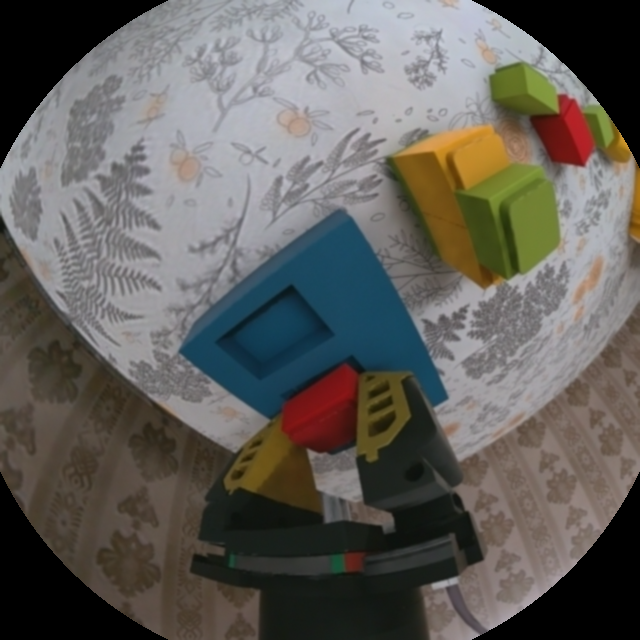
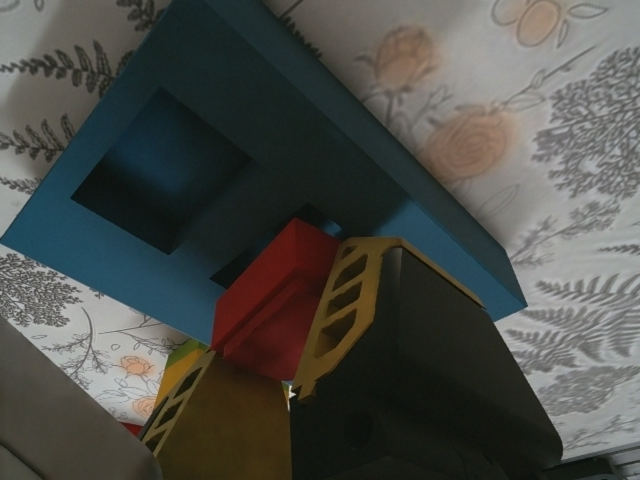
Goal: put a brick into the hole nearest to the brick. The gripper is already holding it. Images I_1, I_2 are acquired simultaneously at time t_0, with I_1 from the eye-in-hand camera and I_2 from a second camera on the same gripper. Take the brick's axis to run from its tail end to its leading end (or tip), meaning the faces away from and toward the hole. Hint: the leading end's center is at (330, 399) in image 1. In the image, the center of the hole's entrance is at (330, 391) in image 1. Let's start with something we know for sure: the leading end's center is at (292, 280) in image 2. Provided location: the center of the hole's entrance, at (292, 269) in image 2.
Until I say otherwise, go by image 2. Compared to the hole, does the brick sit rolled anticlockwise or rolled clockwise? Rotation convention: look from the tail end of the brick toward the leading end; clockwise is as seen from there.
Anticlockwise
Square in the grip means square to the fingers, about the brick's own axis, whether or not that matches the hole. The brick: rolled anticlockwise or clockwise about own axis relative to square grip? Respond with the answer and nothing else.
Anticlockwise
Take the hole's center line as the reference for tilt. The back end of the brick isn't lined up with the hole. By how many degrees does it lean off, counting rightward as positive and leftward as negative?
+4°
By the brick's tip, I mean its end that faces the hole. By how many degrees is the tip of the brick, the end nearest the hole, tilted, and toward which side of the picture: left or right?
4° to the left
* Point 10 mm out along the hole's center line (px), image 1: (332, 404)
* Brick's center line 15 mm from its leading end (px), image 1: (332, 419)
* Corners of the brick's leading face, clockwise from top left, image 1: (282, 404), (345, 363), (379, 391), (319, 425)
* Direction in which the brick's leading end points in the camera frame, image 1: [-0.02, -0.52, 0.85]
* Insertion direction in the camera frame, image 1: [-0.09, -0.53, 0.84]
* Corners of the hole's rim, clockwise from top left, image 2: (208, 278), (308, 201), (380, 258), (280, 320)
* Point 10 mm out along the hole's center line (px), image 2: (290, 291)
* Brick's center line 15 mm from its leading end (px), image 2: (293, 317)
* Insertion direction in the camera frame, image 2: [0.01, -0.70, 0.72]
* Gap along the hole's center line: 5.4 mm
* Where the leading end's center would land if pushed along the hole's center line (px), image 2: (293, 268)
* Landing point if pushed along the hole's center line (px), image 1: (329, 392)
